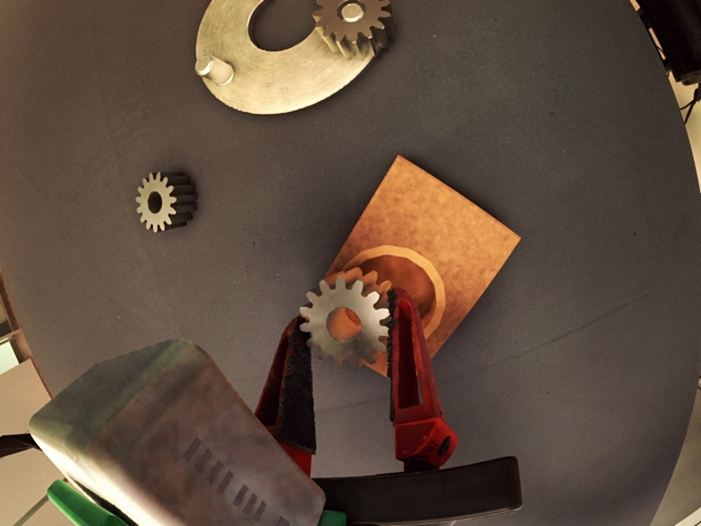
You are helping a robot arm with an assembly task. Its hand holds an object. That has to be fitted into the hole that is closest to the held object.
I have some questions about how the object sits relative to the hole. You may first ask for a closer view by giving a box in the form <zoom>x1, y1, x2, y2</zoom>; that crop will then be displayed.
<zoom>230, 170, 470, 410</zoom>
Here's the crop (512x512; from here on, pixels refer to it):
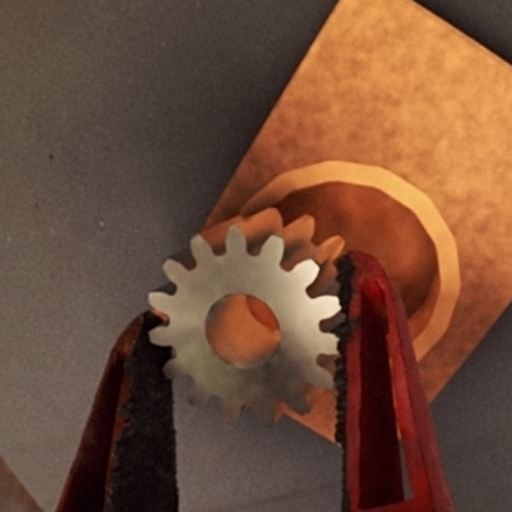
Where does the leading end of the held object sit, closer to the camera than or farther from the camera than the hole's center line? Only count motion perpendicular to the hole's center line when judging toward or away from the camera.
farther
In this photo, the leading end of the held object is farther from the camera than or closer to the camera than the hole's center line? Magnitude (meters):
farther, 0.007 m
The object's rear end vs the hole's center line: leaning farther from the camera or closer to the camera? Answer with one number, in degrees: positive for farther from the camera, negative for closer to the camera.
-4
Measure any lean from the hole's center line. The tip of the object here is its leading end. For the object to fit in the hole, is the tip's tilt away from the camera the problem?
Yes
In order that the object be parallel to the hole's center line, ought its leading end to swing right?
no
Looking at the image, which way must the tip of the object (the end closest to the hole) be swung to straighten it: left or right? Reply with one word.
left
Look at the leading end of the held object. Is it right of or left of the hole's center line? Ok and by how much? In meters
left, 0.012 m
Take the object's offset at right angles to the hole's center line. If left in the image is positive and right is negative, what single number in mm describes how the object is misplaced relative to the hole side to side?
+12 mm
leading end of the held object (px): [277, 298]
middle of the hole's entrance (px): [339, 280]
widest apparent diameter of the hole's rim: 201 px
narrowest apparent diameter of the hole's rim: 188 px
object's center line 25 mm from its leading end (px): [242, 331]
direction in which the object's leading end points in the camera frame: [0.31, -0.12, 0.94]
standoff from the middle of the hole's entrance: 0.005 m
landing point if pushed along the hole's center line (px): [281, 291]
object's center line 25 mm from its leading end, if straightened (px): [257, 344]
